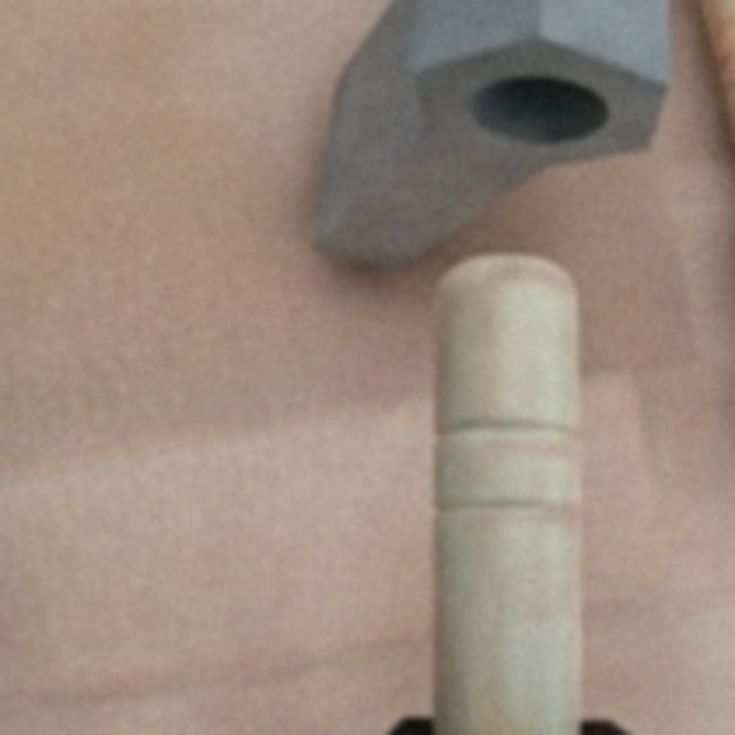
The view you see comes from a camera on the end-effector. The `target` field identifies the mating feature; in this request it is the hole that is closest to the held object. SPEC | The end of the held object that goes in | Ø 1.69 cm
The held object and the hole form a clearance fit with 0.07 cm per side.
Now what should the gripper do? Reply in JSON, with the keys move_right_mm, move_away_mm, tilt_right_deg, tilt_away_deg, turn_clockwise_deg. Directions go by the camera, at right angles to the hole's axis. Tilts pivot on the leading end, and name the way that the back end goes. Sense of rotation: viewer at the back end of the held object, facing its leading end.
{"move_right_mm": 3.0, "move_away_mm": 2.3, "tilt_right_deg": -4, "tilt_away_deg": 0, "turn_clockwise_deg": 0}

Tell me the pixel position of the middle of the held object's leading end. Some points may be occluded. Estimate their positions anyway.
(506, 269)

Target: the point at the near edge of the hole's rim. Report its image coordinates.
(542, 75)

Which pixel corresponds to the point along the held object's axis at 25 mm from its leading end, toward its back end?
(506, 474)

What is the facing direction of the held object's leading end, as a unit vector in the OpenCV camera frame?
[0.00, -1.00, 0.05]

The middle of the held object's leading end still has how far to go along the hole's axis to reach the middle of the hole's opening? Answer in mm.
24 mm

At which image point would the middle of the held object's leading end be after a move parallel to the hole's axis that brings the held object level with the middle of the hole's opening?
(516, 101)

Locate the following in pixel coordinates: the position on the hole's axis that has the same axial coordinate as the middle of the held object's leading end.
(530, 276)
